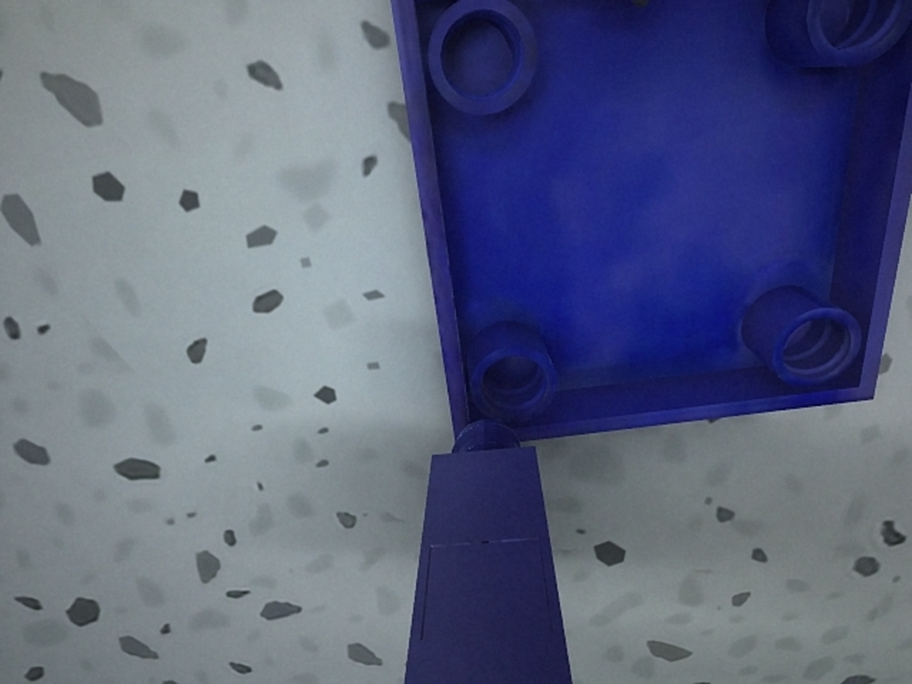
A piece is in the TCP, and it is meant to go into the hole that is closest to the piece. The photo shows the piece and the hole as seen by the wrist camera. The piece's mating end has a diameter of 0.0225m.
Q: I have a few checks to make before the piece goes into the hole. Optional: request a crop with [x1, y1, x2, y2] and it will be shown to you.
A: [350, 290, 690, 630]
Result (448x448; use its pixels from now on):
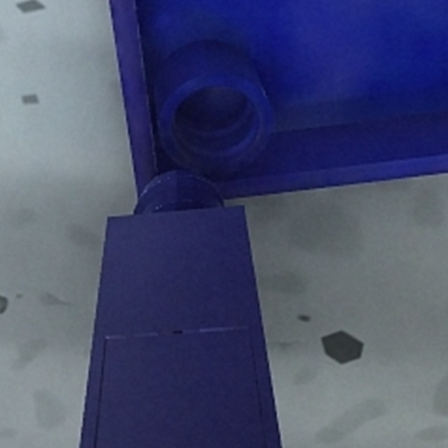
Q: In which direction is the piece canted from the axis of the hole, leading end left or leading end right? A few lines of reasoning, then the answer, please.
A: Leading end at (181, 203)
50 mm back along its center line: (184, 346)
If it were straight, that would be at (200, 346)
The difference has a component of 15.5 px left
At about 5.1 px/mm, that's 15.5 / 5.1 = 3.0 mm
Its rear end leans asin(3.0 / 50) = 3° that way, so its leading end points right
Final answer: right
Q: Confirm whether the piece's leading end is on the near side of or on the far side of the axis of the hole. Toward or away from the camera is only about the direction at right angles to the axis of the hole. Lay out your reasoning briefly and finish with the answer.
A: Leading end at (181, 203), hole at (215, 125)
Gap along the axis ≈ 29.1 mm
Pushed straight in, it lands at (173, 146)
Its miss has a component of 12.8 px to the far side
Scale that way ≈ 3.07 px/mm
Offset = 12.8 / 3.07 = 4.2 mm
Final answer: far side
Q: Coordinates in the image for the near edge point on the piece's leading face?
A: (173, 168)
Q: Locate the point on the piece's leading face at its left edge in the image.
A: (140, 209)
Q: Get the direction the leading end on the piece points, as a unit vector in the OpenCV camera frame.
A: [0.03, -0.40, 0.92]
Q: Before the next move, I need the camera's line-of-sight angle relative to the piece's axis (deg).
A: 33 deg
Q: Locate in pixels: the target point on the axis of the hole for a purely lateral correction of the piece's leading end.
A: (229, 180)
